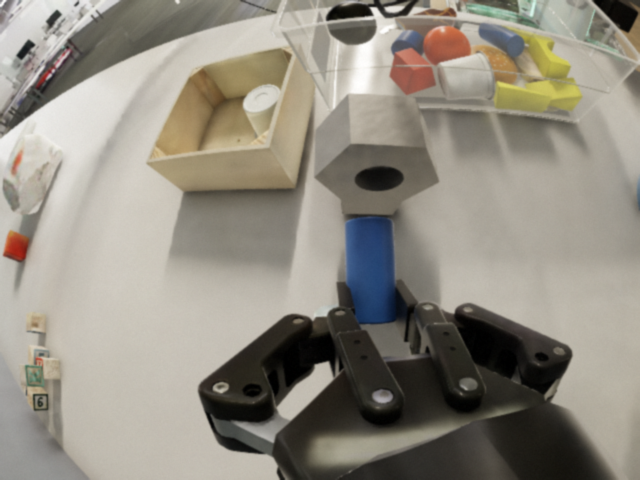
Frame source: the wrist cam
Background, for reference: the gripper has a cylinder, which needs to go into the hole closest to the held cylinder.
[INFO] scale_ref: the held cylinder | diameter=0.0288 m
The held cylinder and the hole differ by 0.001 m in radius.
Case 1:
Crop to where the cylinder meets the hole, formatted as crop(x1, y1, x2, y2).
crop(240, 160, 450, 370)
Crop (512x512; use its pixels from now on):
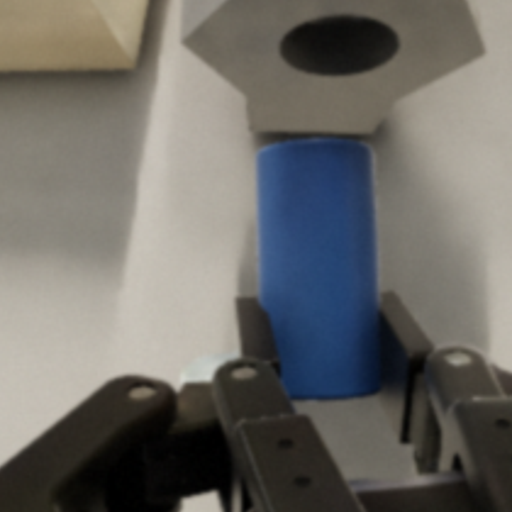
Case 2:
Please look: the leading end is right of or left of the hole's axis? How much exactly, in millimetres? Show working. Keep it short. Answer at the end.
Leading end at [314, 151], hole at [339, 47]
Gap along the axis ≈ 27.2 mm
Pushed straight in, it lands at [309, 52]
Its miss has a component of 30.4 px left
Scale that way ≈ 3.91 px/mm
Offset = 30.4 / 3.91 = 7.8 mm
Final answer: left, 7.8 mm
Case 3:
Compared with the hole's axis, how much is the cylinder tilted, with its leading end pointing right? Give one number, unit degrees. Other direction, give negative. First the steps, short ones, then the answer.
Leading end at [314, 151]
50 mm back along its center line: [320, 361]
If it were straight, that would be at [319, 361]
The difference has a component of 0.1 px left
At about 4.37 px/mm, that's 0.1 / 4.37 = 0.0 mm
Its tail end leans asin(0.0 / 50) = 0° that way
Final answer: 0
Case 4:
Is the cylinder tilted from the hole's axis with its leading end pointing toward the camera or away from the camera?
toward
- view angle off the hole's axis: 60°
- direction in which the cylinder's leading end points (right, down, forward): [-0.01, -0.99, 0.16]
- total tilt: 9°
